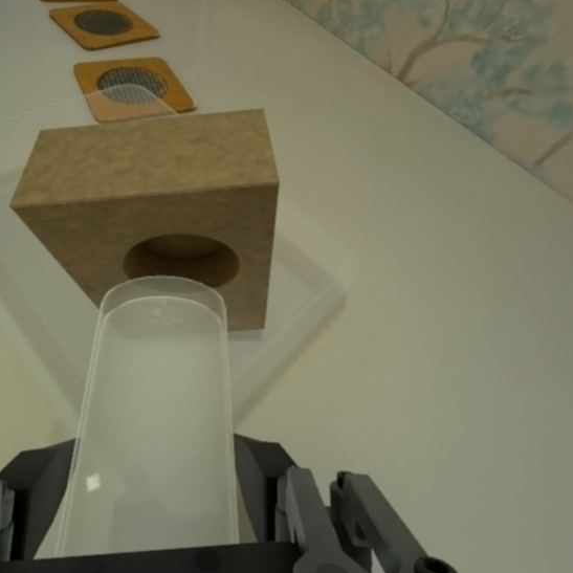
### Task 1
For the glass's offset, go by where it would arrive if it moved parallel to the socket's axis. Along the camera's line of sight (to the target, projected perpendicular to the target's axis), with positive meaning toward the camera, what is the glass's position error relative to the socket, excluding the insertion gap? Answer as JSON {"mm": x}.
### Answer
{"mm": 5}
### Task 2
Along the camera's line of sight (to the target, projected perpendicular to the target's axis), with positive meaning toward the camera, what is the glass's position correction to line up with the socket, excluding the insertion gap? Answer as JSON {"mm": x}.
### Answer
{"mm": -5}
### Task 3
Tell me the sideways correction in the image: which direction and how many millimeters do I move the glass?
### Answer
Right, 9 mm
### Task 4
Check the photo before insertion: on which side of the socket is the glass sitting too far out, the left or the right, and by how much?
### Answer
The left, 9 mm
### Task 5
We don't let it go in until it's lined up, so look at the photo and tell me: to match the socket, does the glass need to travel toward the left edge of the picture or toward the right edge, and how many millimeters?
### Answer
Toward the right edge, 9 mm
